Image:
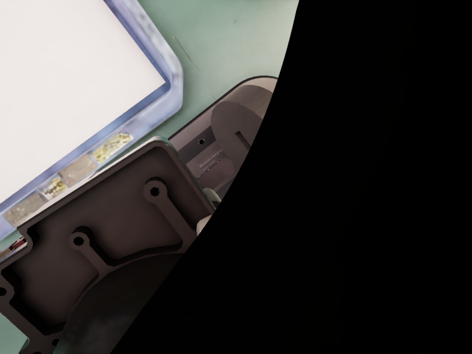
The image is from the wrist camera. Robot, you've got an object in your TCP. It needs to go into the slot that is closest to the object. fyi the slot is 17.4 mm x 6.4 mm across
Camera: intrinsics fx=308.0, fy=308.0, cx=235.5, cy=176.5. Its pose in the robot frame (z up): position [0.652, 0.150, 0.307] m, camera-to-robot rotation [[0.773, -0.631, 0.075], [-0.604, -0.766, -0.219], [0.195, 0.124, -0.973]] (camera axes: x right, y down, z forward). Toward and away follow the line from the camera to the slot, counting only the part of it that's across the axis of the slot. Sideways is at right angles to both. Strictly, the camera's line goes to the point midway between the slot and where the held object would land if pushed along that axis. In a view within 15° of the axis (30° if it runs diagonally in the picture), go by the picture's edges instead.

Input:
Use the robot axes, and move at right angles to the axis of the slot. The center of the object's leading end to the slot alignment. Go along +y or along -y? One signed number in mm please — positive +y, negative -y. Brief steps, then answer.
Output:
Move down in the image ≈ -3.9 mm, along [0.08, -0.98, 0.17]
Move farther from the camera ≈ -3.1 mm, along [-0.40, -0.19, -0.90]
y: -3.9 × -0.98 + -3.1 × -0.19 = 4.4 mm
Answer: 4.4
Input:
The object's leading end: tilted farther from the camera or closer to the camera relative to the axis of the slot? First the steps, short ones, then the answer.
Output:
If it were straight, the object would be seen about 61° from end-on
It's seen about 66° from end-on
Its tail end leans 66 - 61 = 5° farther from the camera, so its leading end points closer to the camera
Answer: closer
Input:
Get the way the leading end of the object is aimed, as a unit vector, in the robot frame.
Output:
[0.95, -0.05, -0.31]
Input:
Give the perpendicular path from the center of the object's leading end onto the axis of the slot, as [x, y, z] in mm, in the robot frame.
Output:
[0.9, 4.4, 2.1]
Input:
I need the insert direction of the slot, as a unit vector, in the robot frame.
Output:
[0.91, 0.00, -0.41]
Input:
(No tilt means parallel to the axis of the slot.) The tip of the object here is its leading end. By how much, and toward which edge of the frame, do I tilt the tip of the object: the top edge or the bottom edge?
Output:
4° toward the top edge
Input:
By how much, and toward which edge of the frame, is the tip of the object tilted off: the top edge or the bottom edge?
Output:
4° toward the bottom edge
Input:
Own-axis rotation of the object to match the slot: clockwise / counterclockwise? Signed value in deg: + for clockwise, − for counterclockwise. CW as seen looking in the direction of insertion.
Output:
-8
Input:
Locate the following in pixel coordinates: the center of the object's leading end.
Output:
[231, 162]
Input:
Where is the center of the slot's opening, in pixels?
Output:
[244, 142]
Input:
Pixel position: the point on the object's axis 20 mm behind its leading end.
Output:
[209, 180]
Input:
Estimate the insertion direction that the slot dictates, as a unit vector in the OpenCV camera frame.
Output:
[0.63, -0.63, 0.47]
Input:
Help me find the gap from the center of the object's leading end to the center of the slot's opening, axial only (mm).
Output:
16.3 mm
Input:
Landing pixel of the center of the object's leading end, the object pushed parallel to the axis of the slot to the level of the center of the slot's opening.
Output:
[246, 148]
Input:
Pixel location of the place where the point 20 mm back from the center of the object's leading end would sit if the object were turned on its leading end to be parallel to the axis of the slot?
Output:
[212, 181]
